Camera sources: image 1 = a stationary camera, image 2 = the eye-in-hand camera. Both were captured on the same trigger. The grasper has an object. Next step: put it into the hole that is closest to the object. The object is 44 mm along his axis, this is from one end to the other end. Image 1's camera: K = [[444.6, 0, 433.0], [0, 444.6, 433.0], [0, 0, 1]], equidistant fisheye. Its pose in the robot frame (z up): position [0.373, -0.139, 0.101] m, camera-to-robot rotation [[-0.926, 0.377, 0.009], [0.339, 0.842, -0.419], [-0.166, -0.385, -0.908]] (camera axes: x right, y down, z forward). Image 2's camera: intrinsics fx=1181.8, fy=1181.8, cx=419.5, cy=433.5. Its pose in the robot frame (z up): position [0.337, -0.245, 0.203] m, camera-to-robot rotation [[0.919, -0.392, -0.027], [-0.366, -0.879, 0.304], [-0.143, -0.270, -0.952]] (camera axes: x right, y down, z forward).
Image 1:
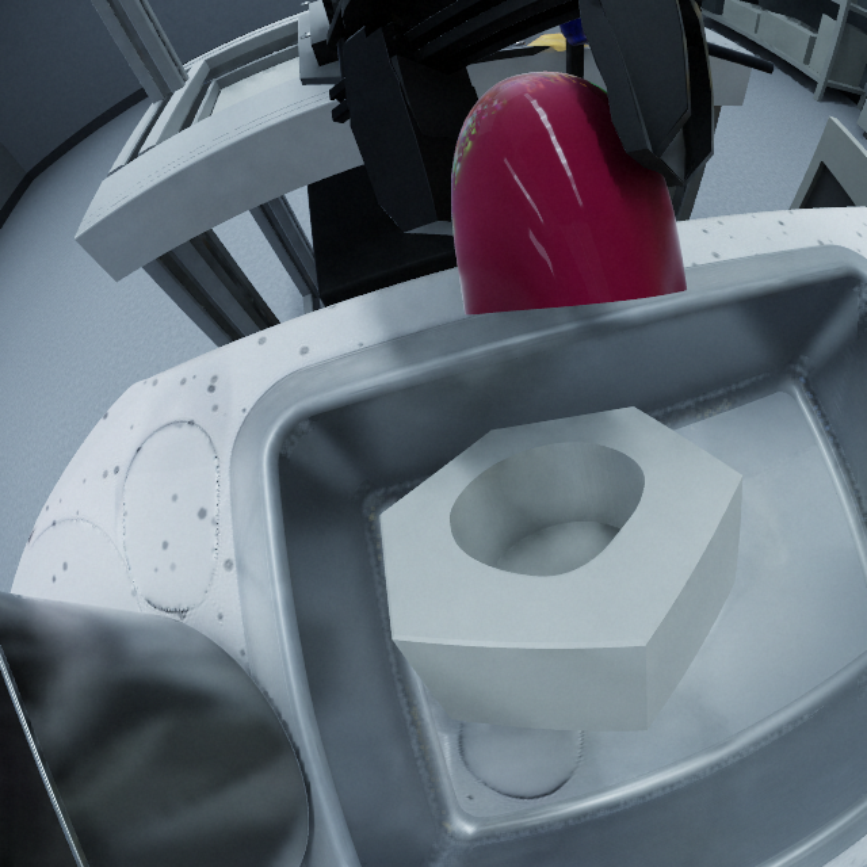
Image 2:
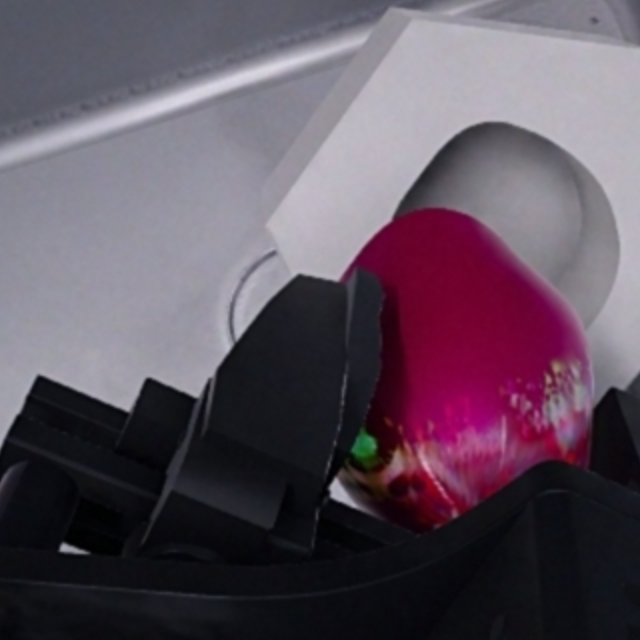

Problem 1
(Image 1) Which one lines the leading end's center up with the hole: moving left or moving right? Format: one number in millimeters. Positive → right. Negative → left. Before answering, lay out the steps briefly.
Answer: Leading end at (575, 299), hole at (543, 499)
Gap along the axis ≈ 38.2 mm
Pushed straight in, it lands at (615, 474)
Its miss has a component of 75.8 px right
Scale that way ≈ 4.66 px/mm
Offset = 75.8 / 4.66 = 16.3 mm
=> -16.3
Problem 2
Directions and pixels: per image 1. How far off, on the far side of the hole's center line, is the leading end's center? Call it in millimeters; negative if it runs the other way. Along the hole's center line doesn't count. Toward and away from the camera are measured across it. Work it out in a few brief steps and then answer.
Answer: Image 1: leading end at (575, 299), hole at (543, 499)
Image 2: leading end at (449, 345), hole at (503, 250)
Let g be the gap along the axis, d the offset away from image 1's camera, and s the offset to the right in image 1
s ≈ 16.2 mm
In image 1 it looks 31.6 mm out along the axis: 0.81 g + 0.58 d - 0.06 s = 31.6
In image 2 it looks -14.9 mm across the axis (right is positive): -0.58 d - 0.82 s = -14.9
Solving: g = 38.2 mm, d = 2.8 mm
=> 2.8
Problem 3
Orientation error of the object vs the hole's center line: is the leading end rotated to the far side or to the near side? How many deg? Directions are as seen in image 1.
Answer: 9 deg to the near side
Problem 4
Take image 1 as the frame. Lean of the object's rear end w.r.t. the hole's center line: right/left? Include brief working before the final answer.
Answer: Leading end at (575, 299)
30 mm back along its center line: (545, 140)
If it were straight, that would be at (521, 138)
The difference has a component of 25.3 px right
At about 5.59 px/mm, that's 25.3 / 5.59 = 4.5 mm
Its rear end leans asin(4.5 / 30) = 9° that way, so its leading end points left
=> right
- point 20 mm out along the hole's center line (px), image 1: (518, 417)
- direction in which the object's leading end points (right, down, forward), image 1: [0.18, 0.94, 0.29]
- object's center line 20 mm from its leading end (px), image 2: (451, 417)
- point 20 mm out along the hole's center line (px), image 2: (528, 281)
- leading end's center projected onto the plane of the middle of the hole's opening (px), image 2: (414, 275)
